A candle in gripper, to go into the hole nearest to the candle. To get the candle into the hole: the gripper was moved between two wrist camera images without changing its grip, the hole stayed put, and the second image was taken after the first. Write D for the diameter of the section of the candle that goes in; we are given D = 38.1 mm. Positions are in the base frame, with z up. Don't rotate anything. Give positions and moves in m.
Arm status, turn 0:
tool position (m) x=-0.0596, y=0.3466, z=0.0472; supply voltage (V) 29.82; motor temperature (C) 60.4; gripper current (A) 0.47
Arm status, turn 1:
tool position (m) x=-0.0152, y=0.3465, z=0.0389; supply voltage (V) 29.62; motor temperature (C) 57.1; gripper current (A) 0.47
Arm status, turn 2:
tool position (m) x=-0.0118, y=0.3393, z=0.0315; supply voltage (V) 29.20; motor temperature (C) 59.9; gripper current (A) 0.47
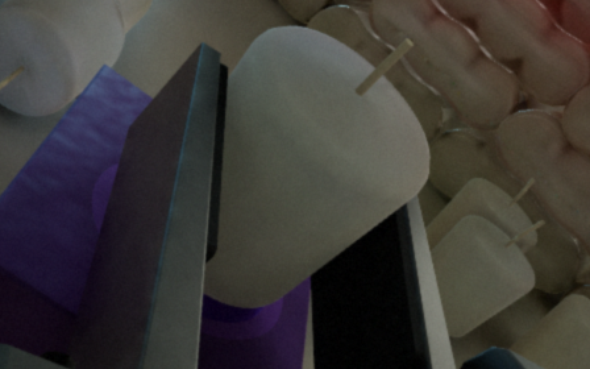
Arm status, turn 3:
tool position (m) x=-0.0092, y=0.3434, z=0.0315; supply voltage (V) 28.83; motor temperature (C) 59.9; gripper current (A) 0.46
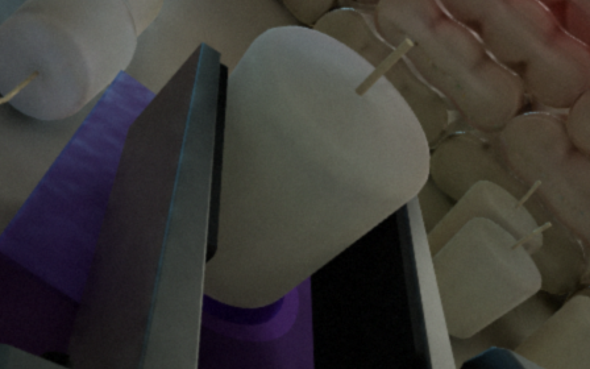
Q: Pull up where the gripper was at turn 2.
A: x=-0.0118, y=0.3393, z=0.0315

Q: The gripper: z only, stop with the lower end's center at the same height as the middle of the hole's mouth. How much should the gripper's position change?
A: x=0.0000, y=0.0000, z=-0.0041

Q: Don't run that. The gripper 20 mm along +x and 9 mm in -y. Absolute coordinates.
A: x=0.0108, y=0.3344, z=0.0315
